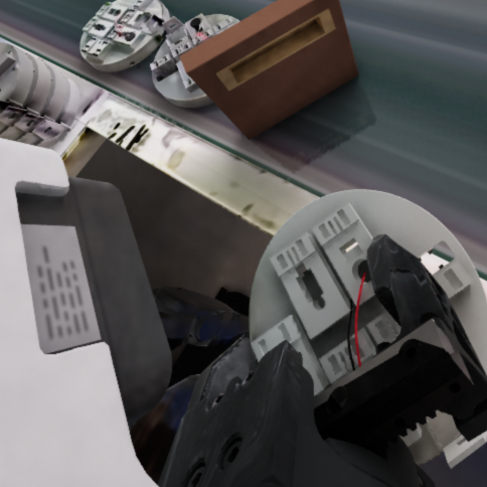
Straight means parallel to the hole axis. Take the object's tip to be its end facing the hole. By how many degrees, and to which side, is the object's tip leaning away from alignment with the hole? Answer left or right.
3 degrees, left
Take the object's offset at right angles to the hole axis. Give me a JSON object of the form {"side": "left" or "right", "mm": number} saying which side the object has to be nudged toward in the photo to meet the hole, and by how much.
{"side": "right", "mm": 33}
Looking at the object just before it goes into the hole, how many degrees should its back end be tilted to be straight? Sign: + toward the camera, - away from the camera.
+4°
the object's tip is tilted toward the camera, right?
yes
